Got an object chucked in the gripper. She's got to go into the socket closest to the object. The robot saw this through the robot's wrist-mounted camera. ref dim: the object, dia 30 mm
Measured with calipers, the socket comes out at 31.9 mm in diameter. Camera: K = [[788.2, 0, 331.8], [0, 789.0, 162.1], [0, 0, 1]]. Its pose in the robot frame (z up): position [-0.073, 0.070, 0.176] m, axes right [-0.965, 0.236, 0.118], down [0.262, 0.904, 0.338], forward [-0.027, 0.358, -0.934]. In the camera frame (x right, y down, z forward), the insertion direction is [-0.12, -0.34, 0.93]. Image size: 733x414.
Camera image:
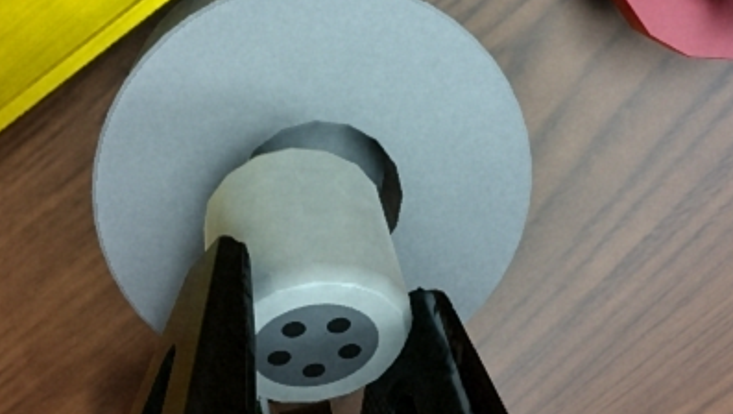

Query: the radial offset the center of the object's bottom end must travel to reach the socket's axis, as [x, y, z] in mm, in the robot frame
[-4.9, 4.9, 0.0]
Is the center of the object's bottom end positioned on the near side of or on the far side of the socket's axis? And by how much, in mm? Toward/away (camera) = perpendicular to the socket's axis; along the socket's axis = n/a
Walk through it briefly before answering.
Leading end at (291, 209), socket at (319, 202)
Gap along the axis ≈ 11.0 mm
Pushed straight in, it lands at (287, 186)
Its miss has a component of 22.6 px to the near side
Scale that way ≈ 4.88 px/mm
Offset = 22.6 / 4.88 = 4.6 mm
Final answer: 4.6 mm to the near side
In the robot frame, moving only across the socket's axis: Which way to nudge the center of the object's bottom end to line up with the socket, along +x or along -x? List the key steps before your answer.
Move right ≈ 5.1 mm, along [-1.00, 0.05, 0.00]
Move to the far side ≈ 4.6 mm, along [0.05, 1.00, 0.00]
x: 5.1 × -1.0 + 4.6 × 0.05 = -4.9 mm
Final answer: -x
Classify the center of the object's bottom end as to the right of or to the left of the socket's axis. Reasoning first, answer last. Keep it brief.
Leading end at (291, 209), socket at (319, 202)
Gap along the axis ≈ 11.0 mm
Pushed straight in, it lands at (287, 186)
Its miss has a component of 27.2 px left
Scale that way ≈ 5.29 px/mm
Offset = 27.2 / 5.29 = 5.1 mm
Final answer: left
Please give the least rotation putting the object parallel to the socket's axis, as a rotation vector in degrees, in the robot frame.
[19, -2, 0]
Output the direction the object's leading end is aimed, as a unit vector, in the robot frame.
[-0.04, -0.33, -0.94]
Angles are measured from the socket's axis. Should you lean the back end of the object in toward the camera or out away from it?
toward
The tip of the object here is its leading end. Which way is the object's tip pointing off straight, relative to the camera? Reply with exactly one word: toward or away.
toward
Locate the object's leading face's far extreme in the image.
(306, 265)
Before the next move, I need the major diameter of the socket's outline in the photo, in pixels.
170
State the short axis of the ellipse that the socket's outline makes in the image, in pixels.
154
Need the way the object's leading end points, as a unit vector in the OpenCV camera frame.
[-0.15, -0.63, 0.77]
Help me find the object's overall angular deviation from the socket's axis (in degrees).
19
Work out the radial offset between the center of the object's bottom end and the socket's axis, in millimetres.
6.9
